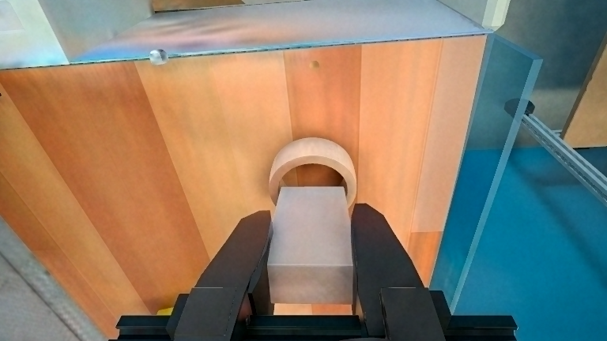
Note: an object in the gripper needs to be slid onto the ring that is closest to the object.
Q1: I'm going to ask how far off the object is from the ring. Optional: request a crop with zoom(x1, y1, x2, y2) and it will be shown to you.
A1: zoom(170, 51, 460, 341)
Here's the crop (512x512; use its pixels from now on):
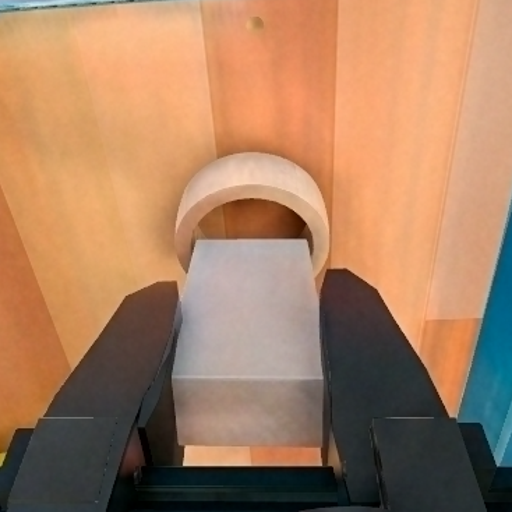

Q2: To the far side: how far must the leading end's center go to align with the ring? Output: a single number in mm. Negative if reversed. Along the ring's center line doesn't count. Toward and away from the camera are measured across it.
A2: -11

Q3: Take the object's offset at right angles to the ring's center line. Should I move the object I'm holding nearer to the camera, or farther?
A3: I should move it nearer.

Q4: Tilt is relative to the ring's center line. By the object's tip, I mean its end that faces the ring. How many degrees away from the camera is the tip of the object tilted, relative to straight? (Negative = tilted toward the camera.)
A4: 16°

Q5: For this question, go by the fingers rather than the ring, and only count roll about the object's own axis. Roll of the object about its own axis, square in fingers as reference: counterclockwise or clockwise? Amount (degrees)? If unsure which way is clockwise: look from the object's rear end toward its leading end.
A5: Clockwise, 1°

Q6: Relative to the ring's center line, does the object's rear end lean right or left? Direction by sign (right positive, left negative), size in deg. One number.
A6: -1

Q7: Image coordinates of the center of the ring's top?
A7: x=251, y=248

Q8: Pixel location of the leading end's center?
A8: x=252, y=290

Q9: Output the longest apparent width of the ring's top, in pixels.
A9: 155 px

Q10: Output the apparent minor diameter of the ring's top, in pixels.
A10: 119 px

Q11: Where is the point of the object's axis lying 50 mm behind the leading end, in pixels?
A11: x=248, y=424

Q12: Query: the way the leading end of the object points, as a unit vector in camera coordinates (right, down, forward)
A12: [0.04, -0.36, 0.93]

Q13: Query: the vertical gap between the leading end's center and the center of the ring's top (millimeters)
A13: 4 mm

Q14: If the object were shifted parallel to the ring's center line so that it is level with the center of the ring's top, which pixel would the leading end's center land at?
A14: x=251, y=278
